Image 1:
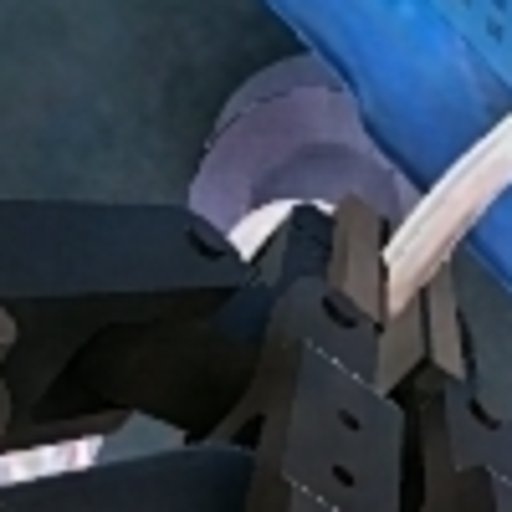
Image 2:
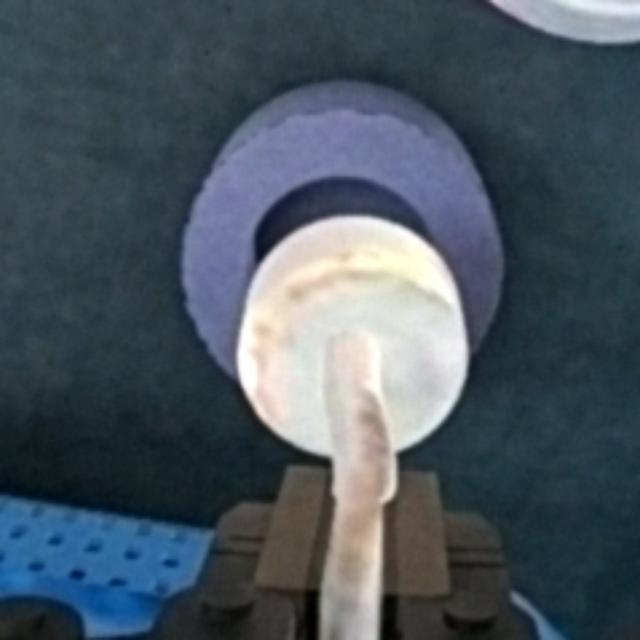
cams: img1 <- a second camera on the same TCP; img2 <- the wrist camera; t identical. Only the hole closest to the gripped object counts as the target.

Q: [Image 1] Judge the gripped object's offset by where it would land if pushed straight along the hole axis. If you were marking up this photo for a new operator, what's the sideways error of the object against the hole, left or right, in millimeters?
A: Left, 3.4 mm

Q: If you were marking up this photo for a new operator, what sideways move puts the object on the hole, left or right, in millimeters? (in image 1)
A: Right, 3.4 mm

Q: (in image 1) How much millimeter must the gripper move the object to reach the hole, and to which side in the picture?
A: 3.4 mm to the right

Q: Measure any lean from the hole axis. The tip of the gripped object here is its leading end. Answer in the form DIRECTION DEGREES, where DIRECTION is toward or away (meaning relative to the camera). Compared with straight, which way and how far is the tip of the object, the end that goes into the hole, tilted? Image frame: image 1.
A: away 6

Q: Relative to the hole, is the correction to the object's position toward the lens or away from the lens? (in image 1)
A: Toward the lens

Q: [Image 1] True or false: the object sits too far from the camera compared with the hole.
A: True
